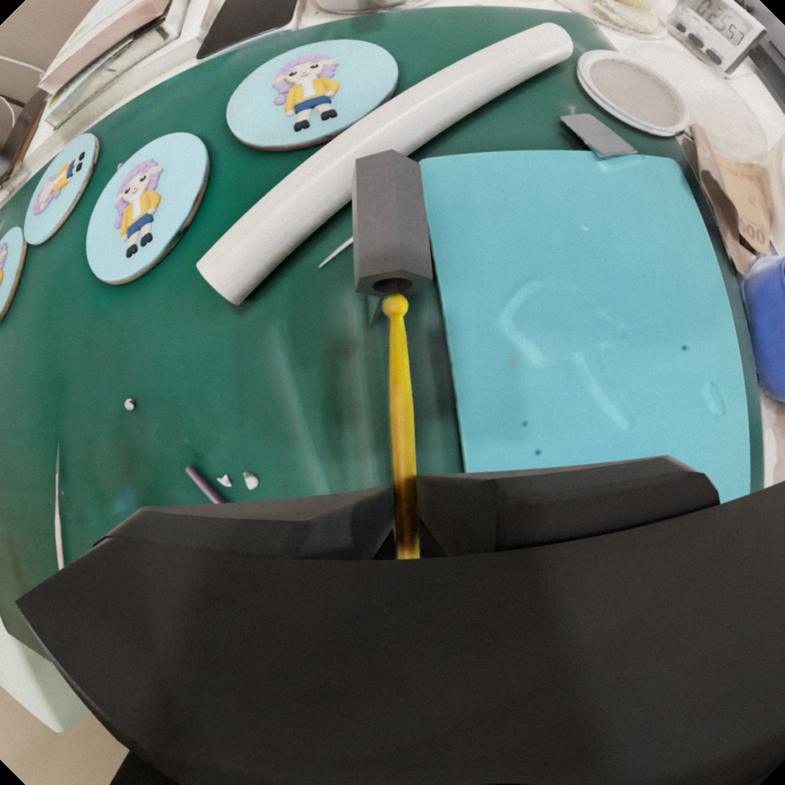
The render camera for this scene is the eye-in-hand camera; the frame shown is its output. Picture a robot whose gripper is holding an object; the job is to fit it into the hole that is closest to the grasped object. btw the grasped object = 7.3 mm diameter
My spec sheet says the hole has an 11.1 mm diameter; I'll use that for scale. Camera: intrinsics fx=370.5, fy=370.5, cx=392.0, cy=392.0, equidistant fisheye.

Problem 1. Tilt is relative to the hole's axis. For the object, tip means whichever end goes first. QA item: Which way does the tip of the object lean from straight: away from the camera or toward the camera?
The tip leans 3° toward the camera.
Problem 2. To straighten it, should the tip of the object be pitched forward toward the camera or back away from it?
The tip should be pitched back away from the camera.
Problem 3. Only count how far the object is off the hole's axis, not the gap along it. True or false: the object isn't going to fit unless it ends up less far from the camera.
True
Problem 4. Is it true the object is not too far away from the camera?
No
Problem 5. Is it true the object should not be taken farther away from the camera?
Yes
